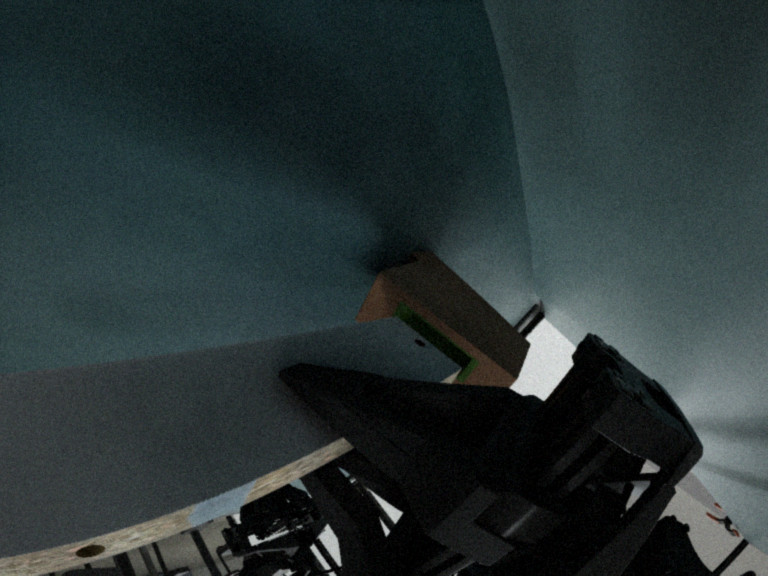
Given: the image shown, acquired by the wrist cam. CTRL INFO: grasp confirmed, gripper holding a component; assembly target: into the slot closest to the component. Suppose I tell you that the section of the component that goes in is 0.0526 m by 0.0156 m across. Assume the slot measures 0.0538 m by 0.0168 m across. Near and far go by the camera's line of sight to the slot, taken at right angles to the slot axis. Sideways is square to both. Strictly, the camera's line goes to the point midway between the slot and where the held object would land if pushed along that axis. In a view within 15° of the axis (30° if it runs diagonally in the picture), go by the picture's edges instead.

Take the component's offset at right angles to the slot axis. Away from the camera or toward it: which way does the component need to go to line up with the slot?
toward

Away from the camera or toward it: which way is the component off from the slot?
away

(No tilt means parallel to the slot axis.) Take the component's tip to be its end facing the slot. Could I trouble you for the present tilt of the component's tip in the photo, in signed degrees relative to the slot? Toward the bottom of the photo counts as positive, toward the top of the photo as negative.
+9°

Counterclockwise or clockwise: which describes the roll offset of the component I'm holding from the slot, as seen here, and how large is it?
Counterclockwise, 4°.

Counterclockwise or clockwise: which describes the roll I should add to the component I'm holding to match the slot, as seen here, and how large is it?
Clockwise, 4°.

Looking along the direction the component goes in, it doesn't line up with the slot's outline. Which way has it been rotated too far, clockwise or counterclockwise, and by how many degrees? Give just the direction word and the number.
counterclockwise 4
